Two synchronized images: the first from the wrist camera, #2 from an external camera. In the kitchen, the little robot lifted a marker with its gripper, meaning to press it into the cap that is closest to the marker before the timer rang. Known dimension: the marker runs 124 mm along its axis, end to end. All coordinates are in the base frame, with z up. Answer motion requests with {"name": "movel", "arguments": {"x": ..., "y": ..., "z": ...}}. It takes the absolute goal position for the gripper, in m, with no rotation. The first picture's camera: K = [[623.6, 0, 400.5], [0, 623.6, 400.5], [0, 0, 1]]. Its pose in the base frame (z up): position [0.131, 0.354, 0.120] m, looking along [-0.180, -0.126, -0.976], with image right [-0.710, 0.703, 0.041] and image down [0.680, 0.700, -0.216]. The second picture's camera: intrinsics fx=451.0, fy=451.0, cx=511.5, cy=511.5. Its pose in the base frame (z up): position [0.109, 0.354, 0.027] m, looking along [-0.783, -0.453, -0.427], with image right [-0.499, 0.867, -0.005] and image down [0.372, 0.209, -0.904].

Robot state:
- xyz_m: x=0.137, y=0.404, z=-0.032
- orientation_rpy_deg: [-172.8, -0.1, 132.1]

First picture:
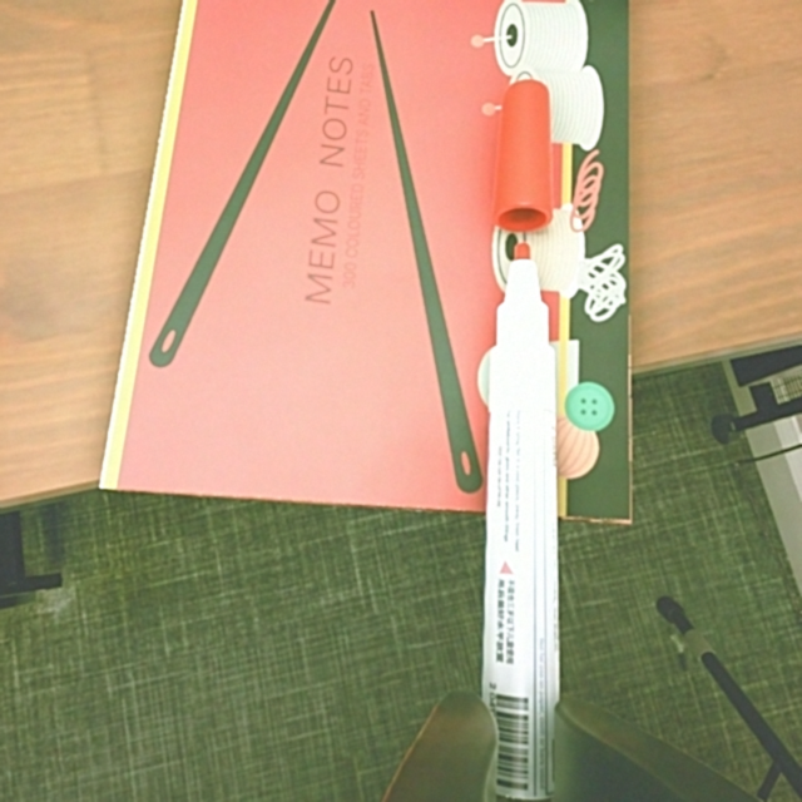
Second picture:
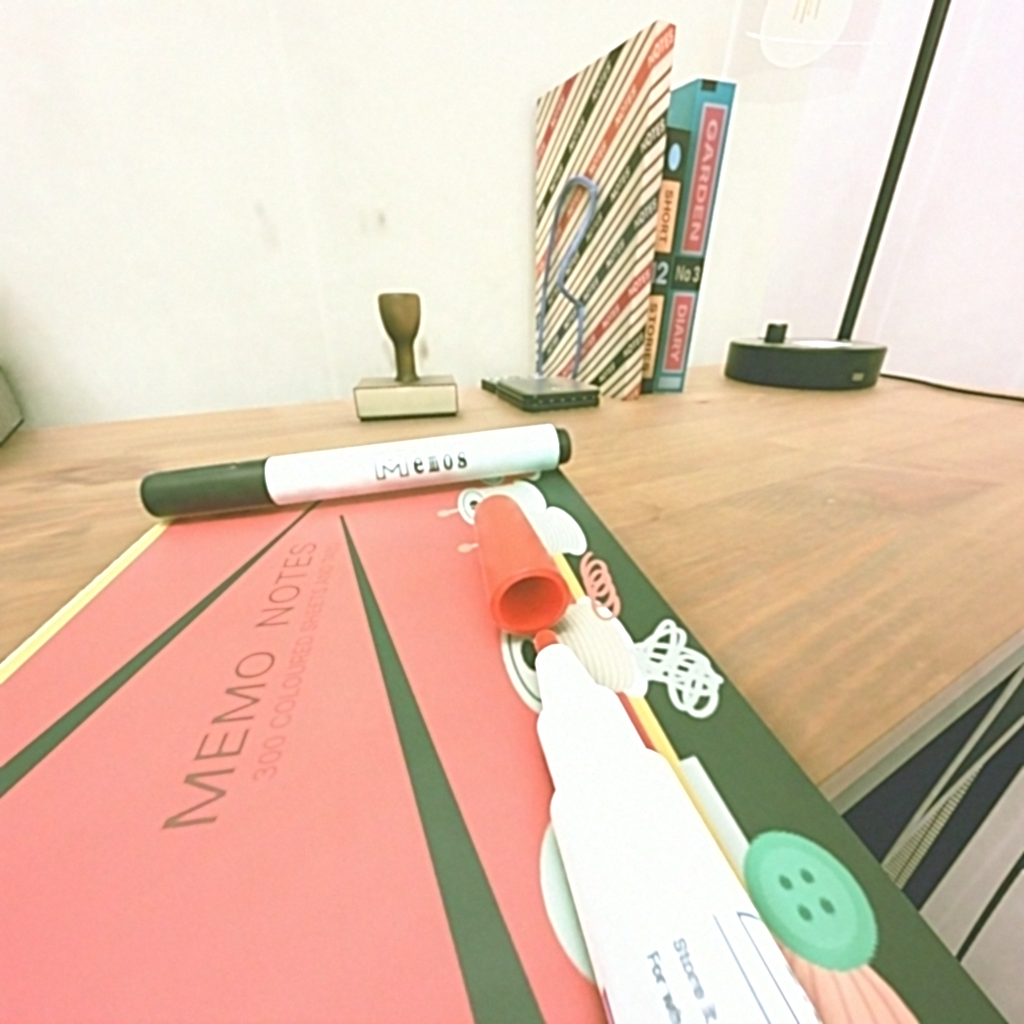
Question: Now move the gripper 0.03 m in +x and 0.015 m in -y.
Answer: {"name": "movel", "arguments": {"x": 0.167, "y": 0.389, "z": -0.032}}
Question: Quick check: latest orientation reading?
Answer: [-172.8, -0.1, 132.1]
